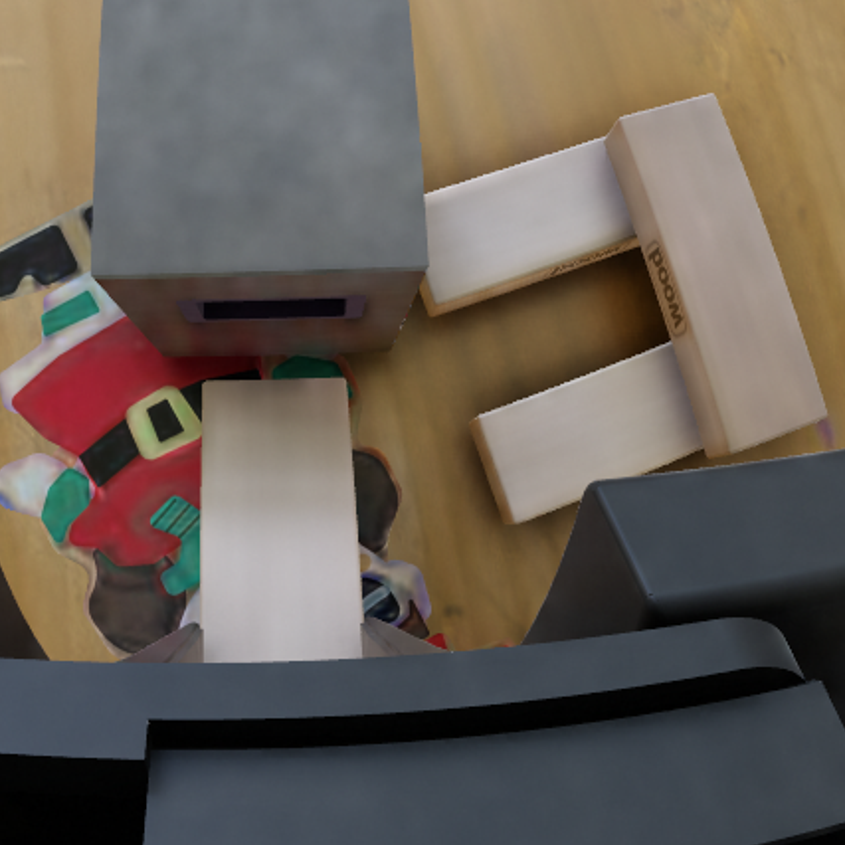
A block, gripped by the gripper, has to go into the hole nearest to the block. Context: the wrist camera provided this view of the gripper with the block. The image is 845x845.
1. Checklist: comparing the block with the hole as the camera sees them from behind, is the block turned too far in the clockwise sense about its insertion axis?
Yes
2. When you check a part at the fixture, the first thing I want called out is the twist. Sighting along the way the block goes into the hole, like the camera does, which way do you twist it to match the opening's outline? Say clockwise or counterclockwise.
counterclockwise
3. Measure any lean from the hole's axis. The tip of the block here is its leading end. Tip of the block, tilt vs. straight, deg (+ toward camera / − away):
-23°
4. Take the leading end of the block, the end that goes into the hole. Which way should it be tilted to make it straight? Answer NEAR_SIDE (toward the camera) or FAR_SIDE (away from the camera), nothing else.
NEAR_SIDE
